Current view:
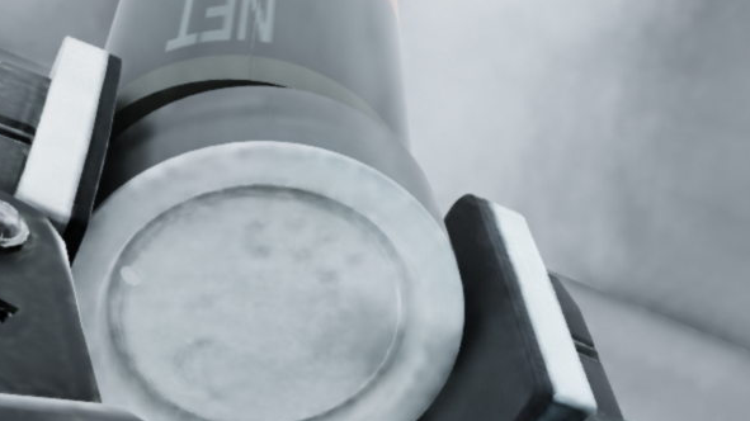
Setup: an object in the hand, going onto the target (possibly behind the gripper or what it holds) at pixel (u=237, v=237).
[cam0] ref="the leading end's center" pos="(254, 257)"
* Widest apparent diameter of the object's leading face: 378 px
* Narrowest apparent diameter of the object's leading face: 318 px
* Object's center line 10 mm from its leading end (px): (257, 311)
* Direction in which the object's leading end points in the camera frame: [-0.01, -0.48, 0.88]
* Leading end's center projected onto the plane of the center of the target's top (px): (258, 225)
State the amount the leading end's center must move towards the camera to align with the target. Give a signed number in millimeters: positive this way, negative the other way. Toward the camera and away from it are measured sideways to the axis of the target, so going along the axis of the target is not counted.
-1.9
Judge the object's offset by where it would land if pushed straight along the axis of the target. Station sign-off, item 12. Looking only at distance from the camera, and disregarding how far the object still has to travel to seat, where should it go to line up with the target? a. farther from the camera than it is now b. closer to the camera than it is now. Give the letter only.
a
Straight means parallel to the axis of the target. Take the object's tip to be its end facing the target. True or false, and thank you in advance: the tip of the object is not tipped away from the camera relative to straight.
False
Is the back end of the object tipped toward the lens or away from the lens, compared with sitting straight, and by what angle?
Toward the lens, 5°
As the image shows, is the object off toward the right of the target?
Yes
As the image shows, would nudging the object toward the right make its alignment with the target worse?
Yes
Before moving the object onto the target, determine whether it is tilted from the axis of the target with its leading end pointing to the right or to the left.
Left
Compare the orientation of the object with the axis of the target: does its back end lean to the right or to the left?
Right
